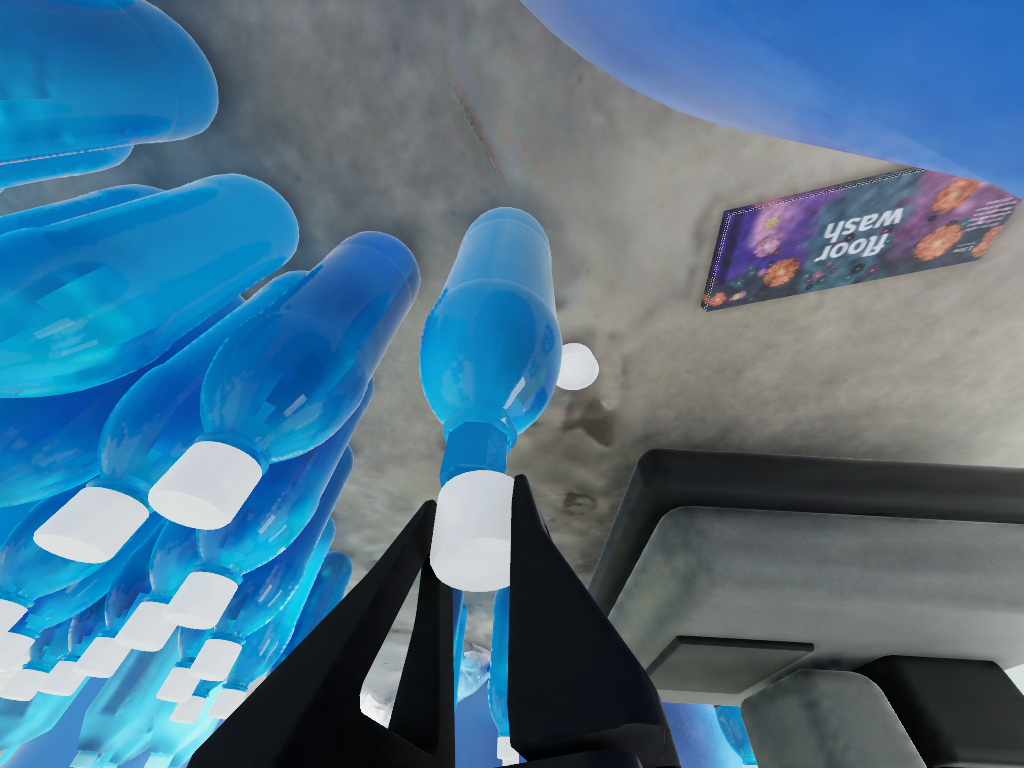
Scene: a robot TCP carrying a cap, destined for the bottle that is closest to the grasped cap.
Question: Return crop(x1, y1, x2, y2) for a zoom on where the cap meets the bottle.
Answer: crop(420, 430, 600, 610)
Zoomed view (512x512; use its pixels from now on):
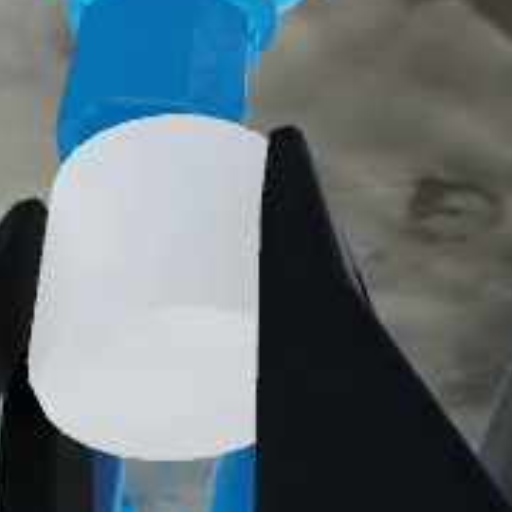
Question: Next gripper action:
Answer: Swing the cap's back end 4.5 degrees left and 6.9 degrees farther from the camera, pivoting on its leading end. Move the cap 4.2 mm left and 0.9 mm farther from the camera. Then slide it straight on.
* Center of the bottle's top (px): (149, 155)
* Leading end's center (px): (177, 202)
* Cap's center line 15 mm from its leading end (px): (175, 311)
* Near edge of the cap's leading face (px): (188, 114)
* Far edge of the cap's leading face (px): (166, 280)
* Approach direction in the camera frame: [0.04, -0.63, 0.77]
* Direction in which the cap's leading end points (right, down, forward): [-0.05, -0.54, 0.84]
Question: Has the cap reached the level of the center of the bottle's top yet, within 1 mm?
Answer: No
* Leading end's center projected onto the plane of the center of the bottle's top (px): (182, 155)
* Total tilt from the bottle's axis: 8.2 degrees
